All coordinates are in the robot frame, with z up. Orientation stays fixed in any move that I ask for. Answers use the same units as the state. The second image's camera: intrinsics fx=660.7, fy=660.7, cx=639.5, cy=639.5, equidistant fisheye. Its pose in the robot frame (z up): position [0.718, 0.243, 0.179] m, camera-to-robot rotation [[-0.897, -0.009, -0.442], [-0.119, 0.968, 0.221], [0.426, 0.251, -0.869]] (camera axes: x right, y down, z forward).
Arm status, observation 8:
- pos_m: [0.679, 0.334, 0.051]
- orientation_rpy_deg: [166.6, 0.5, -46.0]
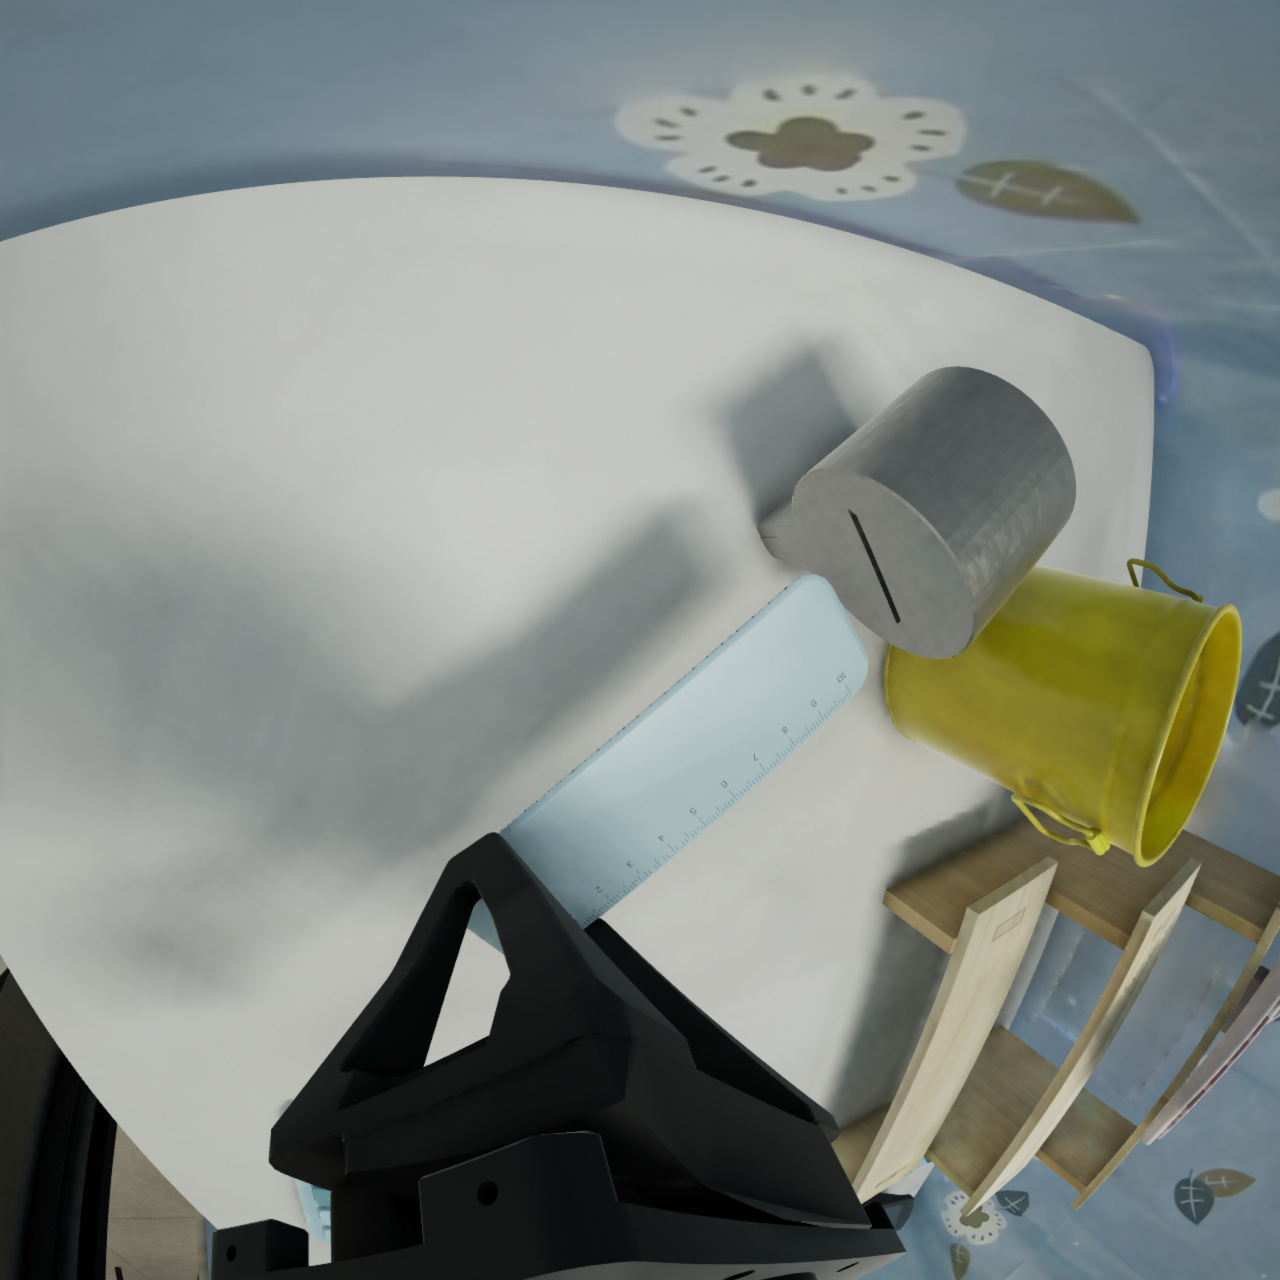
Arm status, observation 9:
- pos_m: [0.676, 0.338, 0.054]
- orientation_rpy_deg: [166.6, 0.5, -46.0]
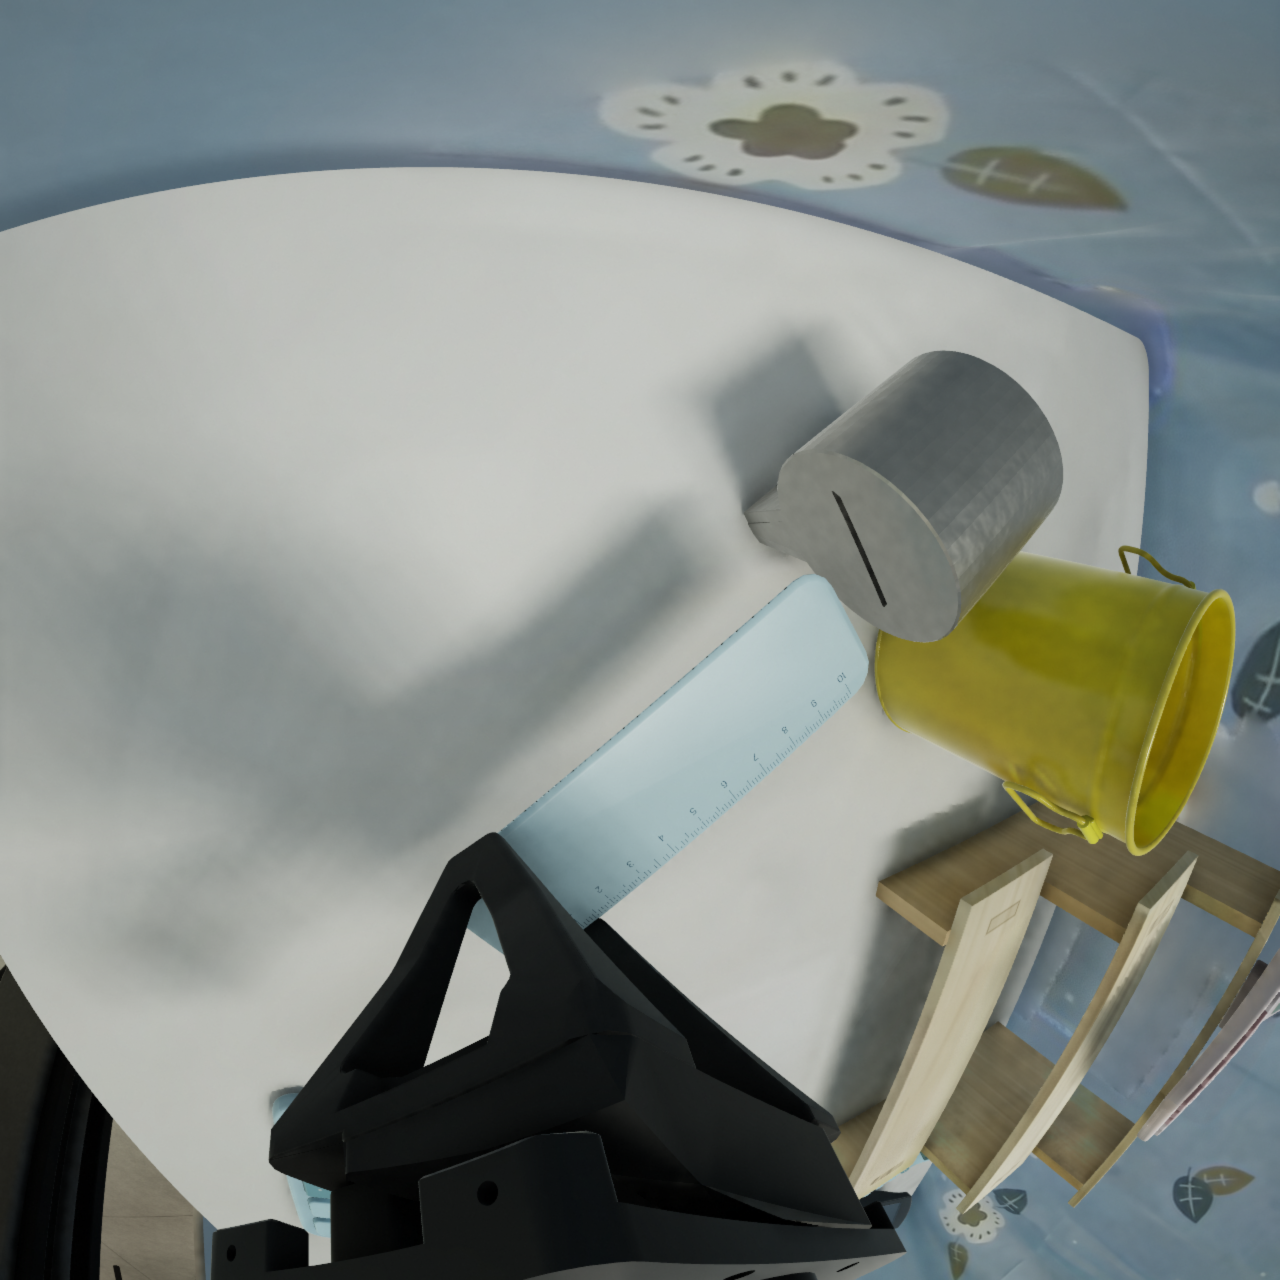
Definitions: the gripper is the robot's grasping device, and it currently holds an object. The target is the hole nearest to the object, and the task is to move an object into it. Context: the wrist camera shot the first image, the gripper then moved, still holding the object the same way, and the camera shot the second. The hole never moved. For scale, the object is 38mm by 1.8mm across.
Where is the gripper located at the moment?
[0.676, 0.338, 0.054]
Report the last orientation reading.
[166.6, 0.5, -46.0]
